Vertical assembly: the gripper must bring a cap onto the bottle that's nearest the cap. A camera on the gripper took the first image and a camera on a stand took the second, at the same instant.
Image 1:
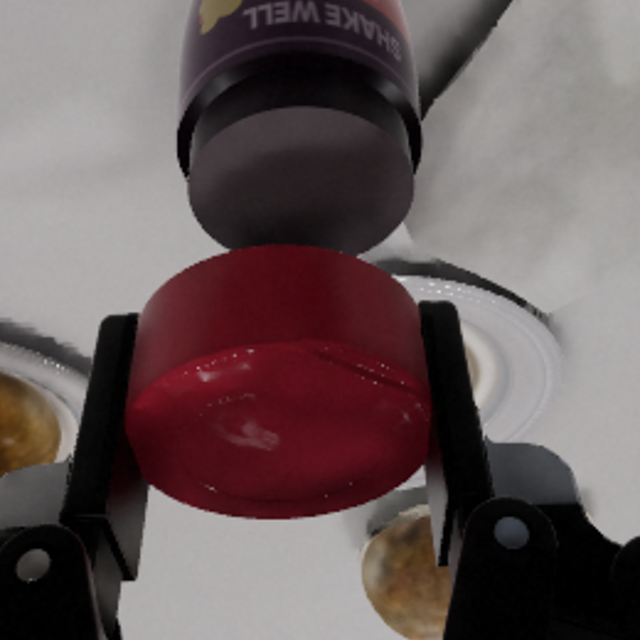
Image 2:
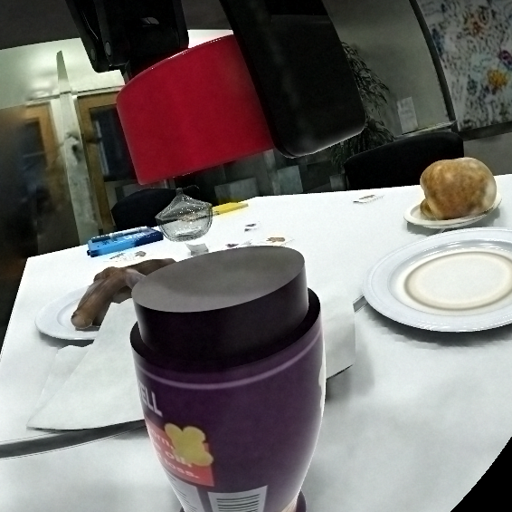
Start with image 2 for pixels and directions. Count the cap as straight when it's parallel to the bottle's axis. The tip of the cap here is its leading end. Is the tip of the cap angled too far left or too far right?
Too far right
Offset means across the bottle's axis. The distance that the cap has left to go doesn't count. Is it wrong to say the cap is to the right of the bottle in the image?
No
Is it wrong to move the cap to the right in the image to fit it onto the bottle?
Yes
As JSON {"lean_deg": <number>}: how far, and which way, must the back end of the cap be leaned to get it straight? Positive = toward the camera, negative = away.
{"lean_deg": -1.7}
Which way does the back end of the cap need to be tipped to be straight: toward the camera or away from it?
The back end needs to be tipped away from the camera.
